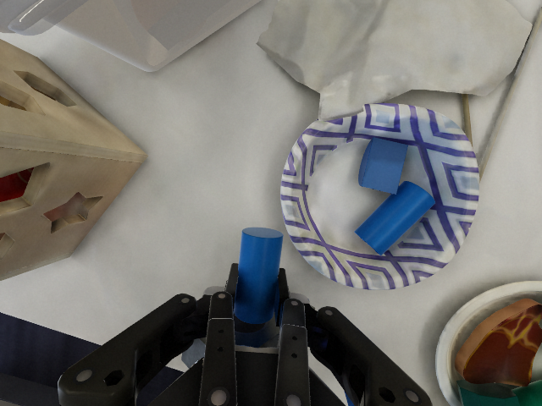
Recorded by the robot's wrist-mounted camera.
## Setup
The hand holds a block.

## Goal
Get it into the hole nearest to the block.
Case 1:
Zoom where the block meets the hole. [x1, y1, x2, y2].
[160, 170, 340, 350]
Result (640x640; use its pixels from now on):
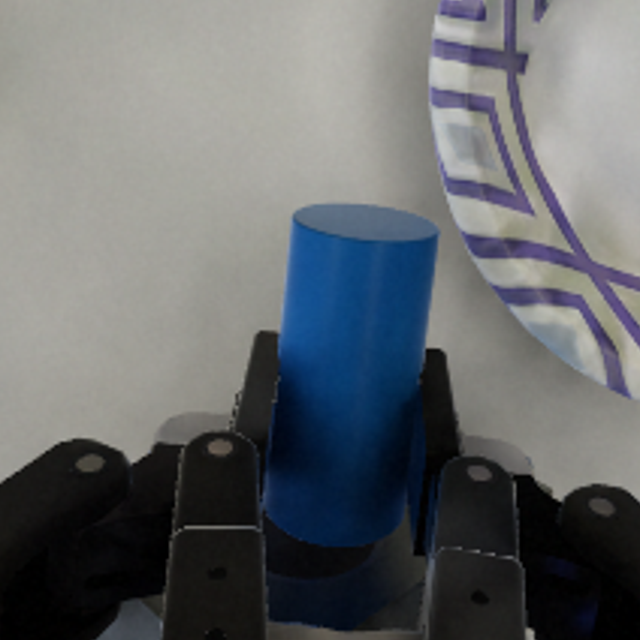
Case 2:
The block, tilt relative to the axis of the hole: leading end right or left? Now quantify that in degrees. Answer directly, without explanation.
right, 1°
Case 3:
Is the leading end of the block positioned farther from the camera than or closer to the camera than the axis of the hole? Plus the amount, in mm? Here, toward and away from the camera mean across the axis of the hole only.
closer, 0.4 mm
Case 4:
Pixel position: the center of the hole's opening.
[304, 529]
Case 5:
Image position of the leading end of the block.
[334, 502]
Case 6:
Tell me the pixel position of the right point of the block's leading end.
[405, 509]
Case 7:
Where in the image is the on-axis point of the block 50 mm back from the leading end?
[360, 269]
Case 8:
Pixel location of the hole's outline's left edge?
[231, 522]
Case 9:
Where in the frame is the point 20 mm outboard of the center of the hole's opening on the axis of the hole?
[314, 439]
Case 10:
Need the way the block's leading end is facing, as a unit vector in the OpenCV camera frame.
[-0.11, 0.99, 0.12]
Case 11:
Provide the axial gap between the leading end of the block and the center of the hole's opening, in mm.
6.9 mm
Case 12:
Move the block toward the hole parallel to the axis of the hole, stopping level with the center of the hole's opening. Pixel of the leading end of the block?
[330, 533]
